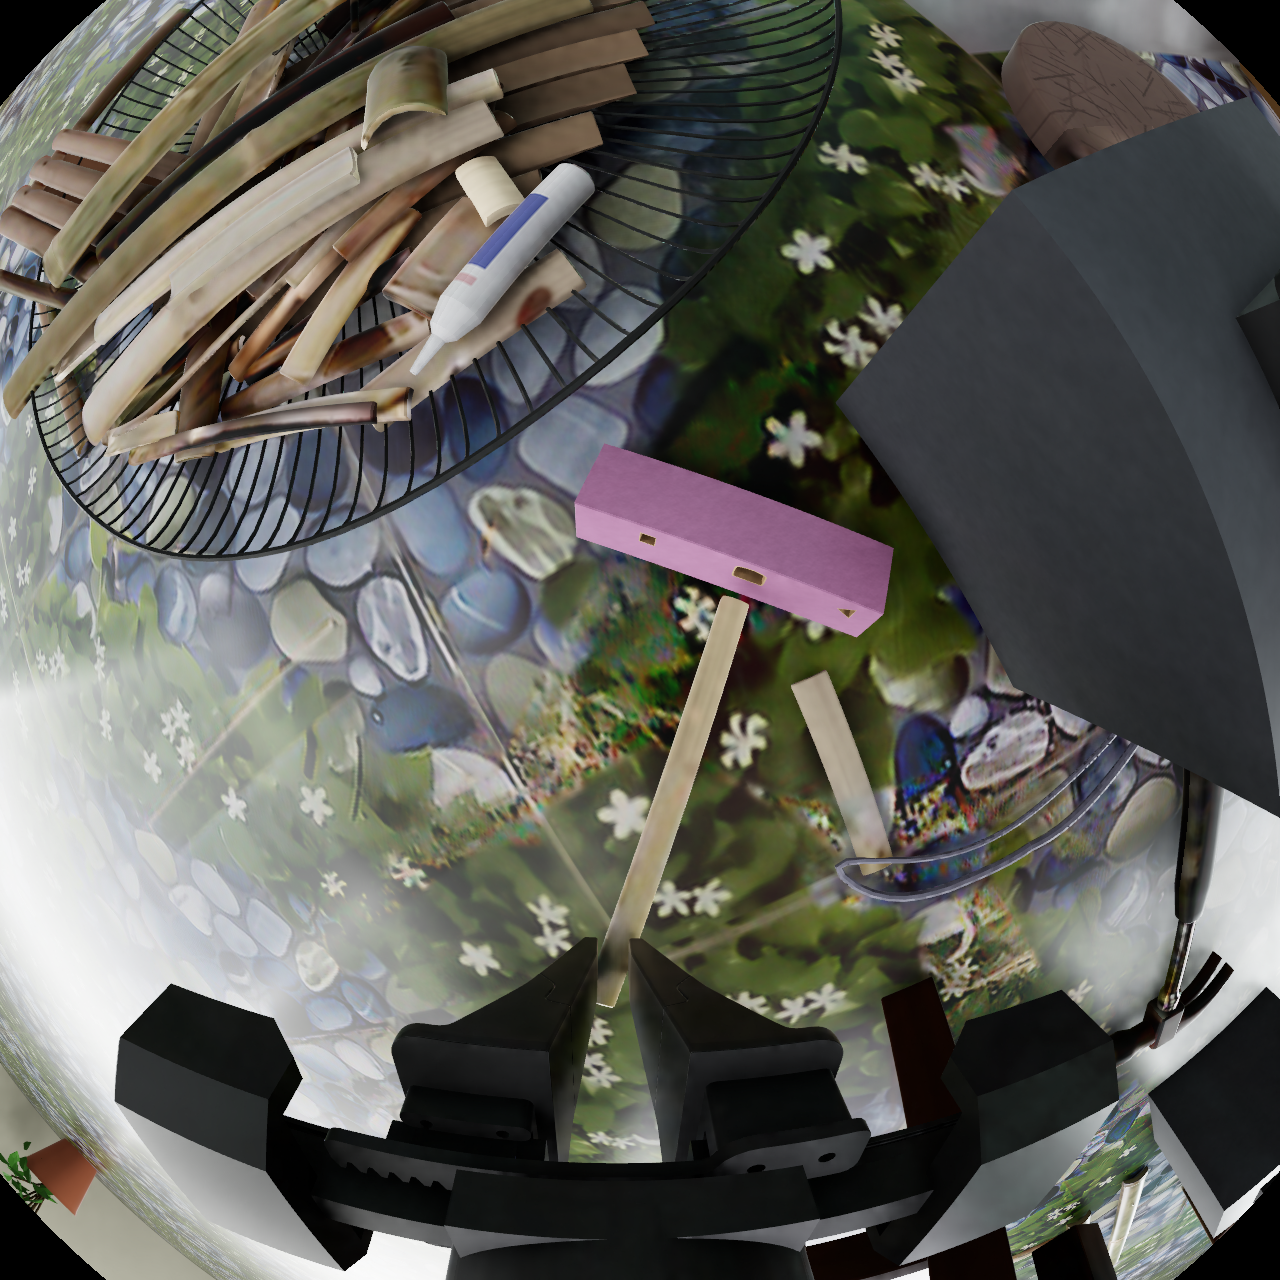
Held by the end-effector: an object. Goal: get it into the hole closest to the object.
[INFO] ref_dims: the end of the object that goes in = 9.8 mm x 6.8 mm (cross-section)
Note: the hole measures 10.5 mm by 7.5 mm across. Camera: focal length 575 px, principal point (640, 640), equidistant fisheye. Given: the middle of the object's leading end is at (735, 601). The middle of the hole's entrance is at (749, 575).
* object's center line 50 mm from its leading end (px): (691, 739)
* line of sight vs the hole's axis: 60°
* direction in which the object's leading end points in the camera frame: [0.33, -0.88, 0.35]

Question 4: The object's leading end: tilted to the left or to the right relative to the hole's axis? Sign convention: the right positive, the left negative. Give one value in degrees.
0

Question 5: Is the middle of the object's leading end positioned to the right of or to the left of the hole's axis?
left

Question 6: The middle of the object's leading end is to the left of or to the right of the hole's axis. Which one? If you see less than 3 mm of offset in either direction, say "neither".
neither
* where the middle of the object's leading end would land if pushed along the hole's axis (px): (741, 581)
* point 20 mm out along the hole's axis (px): (733, 627)
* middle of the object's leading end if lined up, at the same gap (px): (743, 595)

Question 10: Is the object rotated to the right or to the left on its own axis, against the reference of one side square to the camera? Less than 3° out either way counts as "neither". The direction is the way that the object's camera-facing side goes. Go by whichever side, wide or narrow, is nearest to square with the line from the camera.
right

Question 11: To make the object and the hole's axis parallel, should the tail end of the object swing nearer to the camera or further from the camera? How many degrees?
0°

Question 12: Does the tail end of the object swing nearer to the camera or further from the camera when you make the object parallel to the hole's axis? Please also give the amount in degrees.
0°

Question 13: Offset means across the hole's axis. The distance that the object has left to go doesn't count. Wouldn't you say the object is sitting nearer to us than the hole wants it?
No

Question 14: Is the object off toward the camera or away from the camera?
away from the camera
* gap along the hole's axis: 7.9 mm
